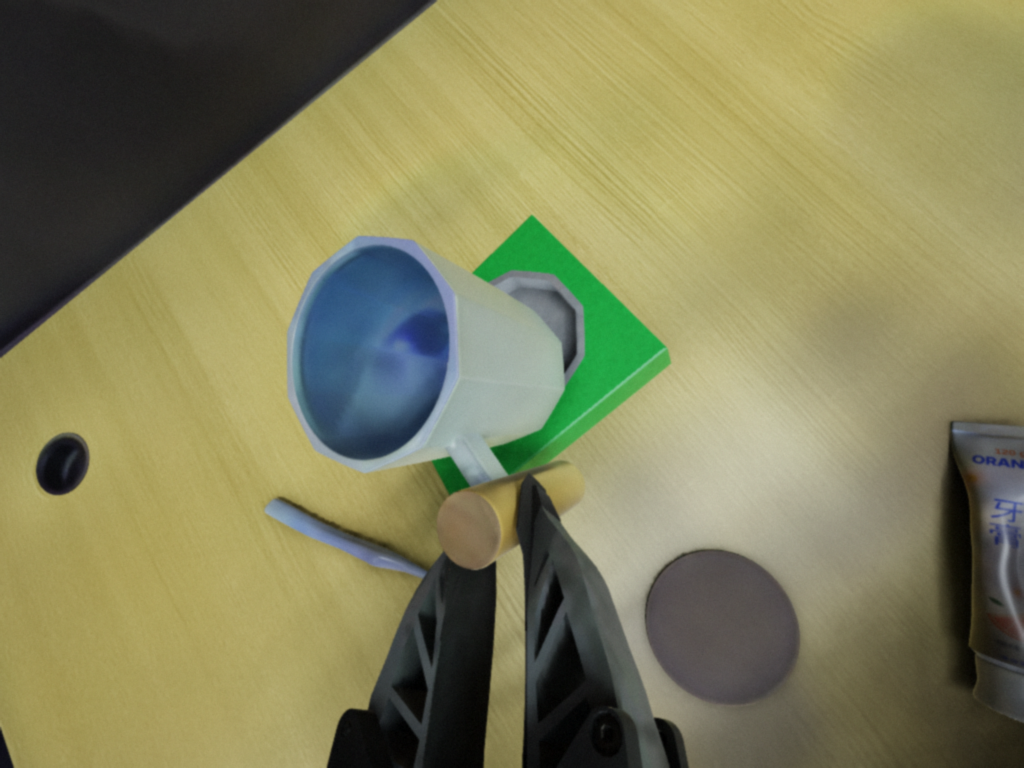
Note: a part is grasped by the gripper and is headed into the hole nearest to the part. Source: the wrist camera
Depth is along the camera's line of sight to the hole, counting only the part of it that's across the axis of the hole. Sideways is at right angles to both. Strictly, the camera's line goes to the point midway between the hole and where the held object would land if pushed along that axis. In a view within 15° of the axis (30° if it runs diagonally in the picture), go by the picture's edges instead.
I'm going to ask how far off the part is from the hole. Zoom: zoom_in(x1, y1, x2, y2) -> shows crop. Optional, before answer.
zoom_in(300, 210, 670, 580)
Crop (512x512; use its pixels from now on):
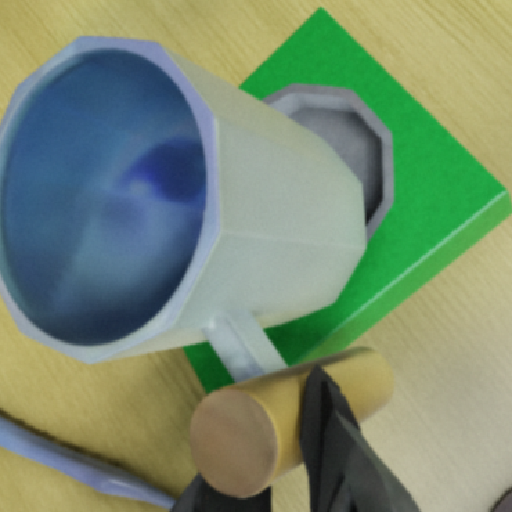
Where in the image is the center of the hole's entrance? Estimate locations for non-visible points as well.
(290, 182)
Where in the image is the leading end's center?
(277, 226)
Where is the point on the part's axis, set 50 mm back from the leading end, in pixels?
(208, 215)
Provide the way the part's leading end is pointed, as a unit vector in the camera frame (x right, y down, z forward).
[0.44, 0.05, 0.89]
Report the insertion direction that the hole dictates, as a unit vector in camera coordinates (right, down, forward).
[0.42, 0.22, 0.88]
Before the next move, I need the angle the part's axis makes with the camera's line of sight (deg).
28°
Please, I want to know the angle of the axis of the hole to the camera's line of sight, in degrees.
32°
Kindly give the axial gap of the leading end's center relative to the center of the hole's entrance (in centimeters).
0.87 cm
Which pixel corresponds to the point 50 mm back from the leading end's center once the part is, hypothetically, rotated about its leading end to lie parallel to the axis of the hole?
(211, 190)
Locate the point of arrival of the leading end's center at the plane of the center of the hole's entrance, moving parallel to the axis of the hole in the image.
(286, 231)
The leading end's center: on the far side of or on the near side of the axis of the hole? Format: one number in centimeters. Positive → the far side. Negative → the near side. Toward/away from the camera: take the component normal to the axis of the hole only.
-1.17
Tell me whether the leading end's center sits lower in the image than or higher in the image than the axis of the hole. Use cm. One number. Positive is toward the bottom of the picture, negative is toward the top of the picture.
1.92
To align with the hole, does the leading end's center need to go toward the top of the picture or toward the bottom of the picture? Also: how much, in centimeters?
Up, 1.92 cm
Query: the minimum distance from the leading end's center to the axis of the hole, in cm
2.25 cm
